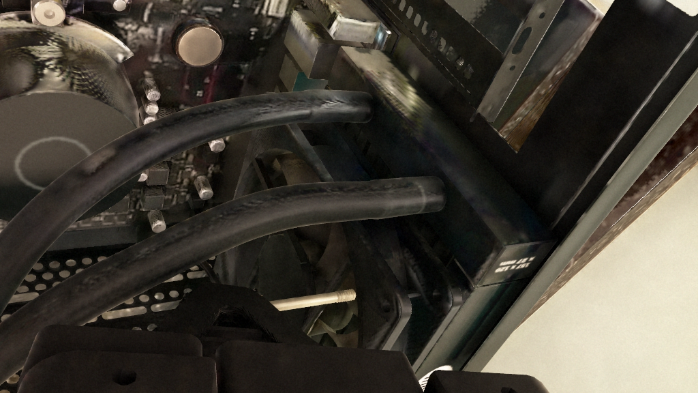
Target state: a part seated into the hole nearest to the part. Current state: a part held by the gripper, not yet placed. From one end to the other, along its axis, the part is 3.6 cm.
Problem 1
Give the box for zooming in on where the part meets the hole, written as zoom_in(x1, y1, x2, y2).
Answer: zoom_in(250, 200, 430, 380)
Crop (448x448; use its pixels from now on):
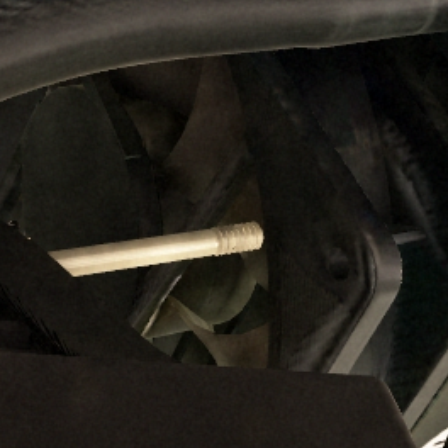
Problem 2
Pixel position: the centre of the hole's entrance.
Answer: (338, 264)
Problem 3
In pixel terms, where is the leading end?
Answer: (258, 235)
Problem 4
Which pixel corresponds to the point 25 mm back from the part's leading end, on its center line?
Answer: (72, 262)
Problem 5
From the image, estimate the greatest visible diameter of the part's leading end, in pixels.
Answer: 28 px
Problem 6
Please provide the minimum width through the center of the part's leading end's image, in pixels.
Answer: 14 px
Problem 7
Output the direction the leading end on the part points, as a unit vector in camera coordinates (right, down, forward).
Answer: [0.86, -0.04, 0.51]
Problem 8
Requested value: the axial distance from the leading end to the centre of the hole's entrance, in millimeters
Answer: 9.2 mm
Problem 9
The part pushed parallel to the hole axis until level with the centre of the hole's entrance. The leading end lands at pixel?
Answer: (319, 224)
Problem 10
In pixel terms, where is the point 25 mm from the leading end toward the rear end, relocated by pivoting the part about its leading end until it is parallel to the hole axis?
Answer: (74, 266)
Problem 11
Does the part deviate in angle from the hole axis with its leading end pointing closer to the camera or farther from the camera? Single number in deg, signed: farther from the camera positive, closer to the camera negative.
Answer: -1
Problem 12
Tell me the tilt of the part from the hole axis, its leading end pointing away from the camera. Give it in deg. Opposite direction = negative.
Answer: -1
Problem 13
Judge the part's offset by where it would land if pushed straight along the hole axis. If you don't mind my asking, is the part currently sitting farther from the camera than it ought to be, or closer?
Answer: farther
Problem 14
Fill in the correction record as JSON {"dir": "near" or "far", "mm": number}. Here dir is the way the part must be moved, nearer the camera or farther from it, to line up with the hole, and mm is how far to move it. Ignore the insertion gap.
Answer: {"dir": "near", "mm": 2.7}
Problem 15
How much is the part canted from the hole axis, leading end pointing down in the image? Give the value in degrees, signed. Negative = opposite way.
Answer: 1
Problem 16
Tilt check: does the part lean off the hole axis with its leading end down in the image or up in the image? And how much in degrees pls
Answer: down, 1°
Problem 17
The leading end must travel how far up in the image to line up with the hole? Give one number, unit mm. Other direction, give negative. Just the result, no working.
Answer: -5.3
